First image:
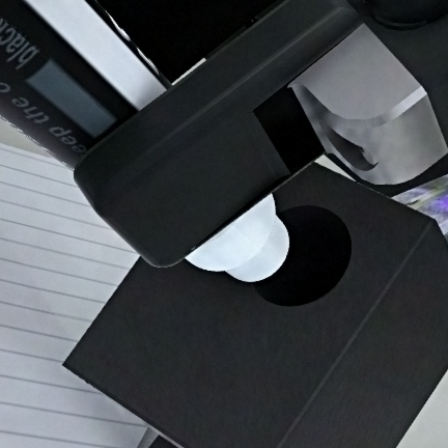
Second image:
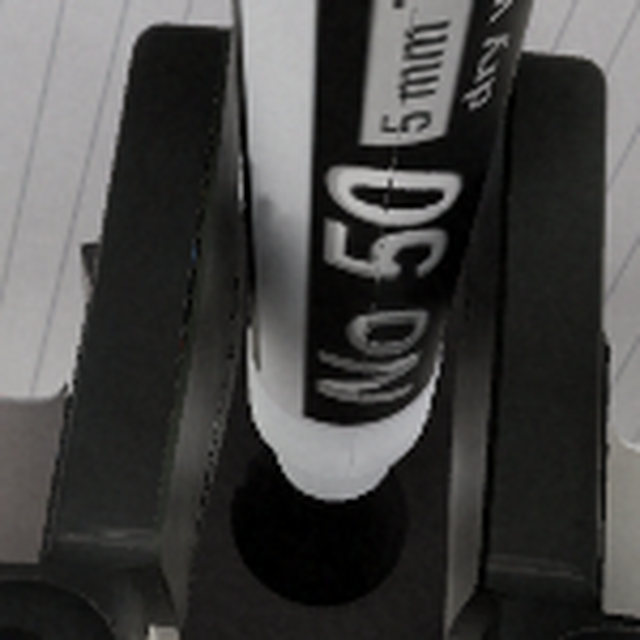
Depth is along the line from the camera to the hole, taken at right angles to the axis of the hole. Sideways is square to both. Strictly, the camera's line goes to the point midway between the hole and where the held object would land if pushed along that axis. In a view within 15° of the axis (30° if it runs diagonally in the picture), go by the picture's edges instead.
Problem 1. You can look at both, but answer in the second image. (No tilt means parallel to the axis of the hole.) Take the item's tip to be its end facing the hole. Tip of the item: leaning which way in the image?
Right
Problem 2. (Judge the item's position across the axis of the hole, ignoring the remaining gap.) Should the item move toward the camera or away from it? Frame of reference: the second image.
toward
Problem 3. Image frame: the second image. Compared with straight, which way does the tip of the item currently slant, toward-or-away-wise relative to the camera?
Toward the camera
